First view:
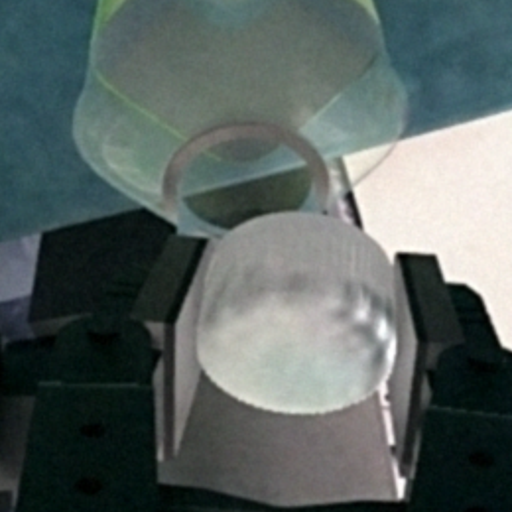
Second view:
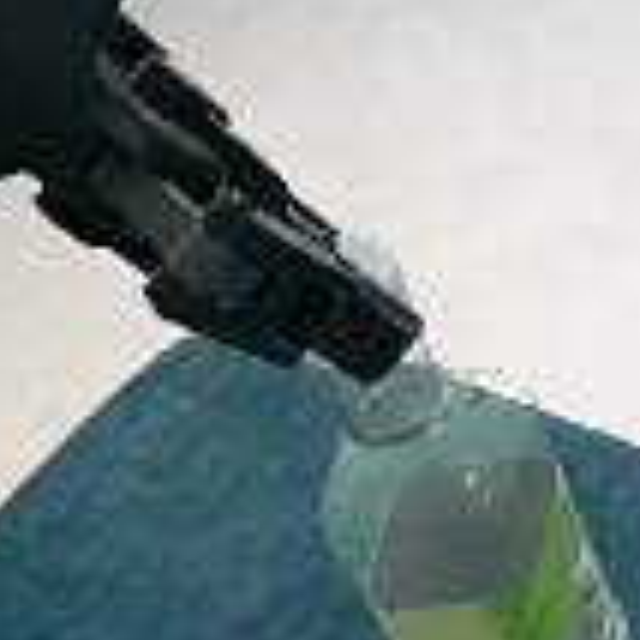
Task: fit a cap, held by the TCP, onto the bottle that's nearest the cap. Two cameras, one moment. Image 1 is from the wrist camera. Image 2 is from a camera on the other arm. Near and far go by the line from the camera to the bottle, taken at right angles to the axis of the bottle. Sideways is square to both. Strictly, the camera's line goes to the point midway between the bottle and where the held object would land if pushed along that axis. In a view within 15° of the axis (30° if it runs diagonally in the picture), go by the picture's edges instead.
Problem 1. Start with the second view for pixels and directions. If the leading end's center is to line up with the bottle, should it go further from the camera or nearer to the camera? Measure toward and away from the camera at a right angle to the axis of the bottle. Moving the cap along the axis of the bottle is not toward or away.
Nearer
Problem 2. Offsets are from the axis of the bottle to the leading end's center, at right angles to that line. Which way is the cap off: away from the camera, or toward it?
away
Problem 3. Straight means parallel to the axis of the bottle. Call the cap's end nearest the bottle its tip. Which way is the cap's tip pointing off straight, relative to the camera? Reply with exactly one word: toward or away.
away
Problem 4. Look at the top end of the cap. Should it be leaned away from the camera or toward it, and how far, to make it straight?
Away from the camera, 9 degrees
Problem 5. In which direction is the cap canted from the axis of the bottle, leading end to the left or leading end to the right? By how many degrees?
2° left
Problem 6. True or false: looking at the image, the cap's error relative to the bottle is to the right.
False
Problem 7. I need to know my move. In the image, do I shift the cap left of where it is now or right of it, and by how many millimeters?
Right of it, 2 mm
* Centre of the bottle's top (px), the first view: (246, 192)
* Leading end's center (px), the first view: (300, 280)
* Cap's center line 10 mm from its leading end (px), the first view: (297, 323)
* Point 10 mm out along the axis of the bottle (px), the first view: (249, 228)
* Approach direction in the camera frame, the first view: [-0.13, -0.56, 0.82]
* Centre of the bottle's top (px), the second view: (398, 401)
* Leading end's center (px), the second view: (354, 322)
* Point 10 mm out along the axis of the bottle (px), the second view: (385, 373)
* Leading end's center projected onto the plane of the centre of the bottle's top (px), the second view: (385, 388)
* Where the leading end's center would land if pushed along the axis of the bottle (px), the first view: (289, 191)
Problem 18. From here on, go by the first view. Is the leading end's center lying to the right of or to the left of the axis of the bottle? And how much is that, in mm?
8 mm right
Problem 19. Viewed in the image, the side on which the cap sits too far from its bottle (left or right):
Right
